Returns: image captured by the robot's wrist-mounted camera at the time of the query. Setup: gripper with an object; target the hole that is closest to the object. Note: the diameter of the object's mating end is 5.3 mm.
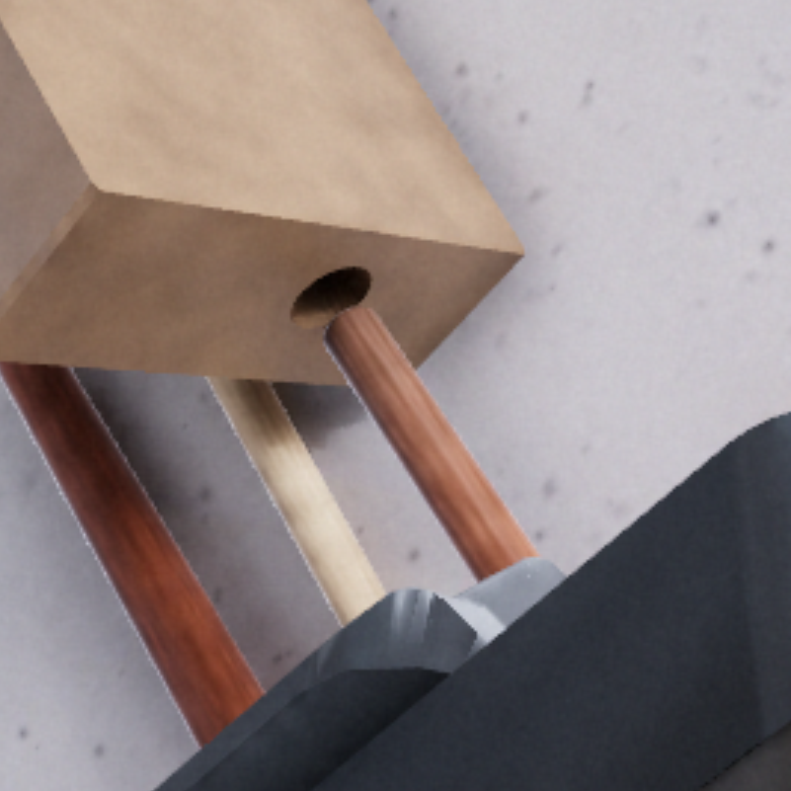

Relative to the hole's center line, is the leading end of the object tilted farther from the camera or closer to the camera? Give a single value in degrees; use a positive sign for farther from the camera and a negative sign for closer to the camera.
-5
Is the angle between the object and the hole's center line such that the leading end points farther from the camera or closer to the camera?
closer
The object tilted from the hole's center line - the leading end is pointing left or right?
left
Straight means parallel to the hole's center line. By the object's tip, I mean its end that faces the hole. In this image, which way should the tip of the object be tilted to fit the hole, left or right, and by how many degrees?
Right, 2 degrees
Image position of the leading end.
(344, 320)
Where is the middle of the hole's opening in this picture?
(331, 297)
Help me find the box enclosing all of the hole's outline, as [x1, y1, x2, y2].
[290, 266, 371, 327]
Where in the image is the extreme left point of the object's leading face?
(318, 337)
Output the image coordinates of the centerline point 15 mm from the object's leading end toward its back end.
(442, 469)
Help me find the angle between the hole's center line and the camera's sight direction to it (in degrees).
61
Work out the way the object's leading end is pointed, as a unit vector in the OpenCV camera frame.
[-0.52, -0.81, 0.26]
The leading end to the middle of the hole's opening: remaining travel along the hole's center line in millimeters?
2 mm
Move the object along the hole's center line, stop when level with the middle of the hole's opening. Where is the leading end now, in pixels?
(330, 296)
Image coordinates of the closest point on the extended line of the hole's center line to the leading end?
(345, 321)
